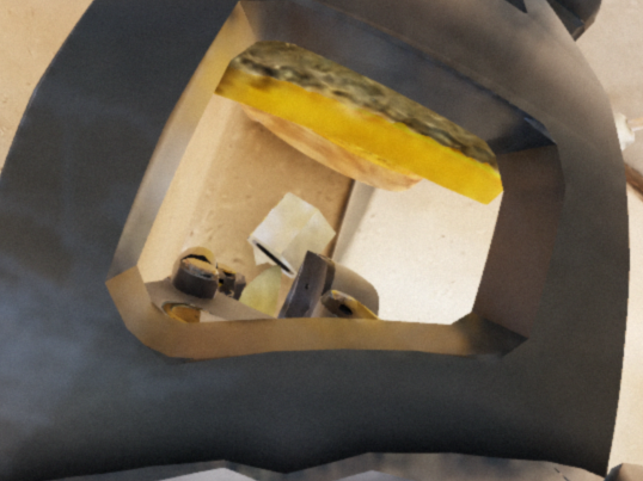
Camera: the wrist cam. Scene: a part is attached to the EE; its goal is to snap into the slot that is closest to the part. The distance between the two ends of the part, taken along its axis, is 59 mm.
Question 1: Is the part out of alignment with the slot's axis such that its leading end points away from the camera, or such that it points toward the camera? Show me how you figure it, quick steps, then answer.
If it were straight, the part would be seen about 79° from end-on
It's seen about 69° from end-on
Its tail end leans 79 - 69 = 10° toward the camera, so its leading end points away from the camera
Final answer: Away
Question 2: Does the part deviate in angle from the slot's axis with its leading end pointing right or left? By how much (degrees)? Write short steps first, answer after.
Leading end at [278, 265]
10 mm back along its center line: [267, 285]
If it were straight, that would be at [263, 283]
The difference has a component of 3.9 px right
At about 2.49 px/mm, that's 3.9 / 2.49 = 1.6 mm
Its tail end leans asin(1.6 / 10) = 9° that way, so its leading end points left
Final answer: Left, 9°
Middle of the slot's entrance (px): [272, 257]
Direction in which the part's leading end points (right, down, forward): [0.46, -0.83, 0.32]
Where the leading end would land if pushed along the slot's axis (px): [279, 264]
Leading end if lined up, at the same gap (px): [272, 258]
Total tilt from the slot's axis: 14°
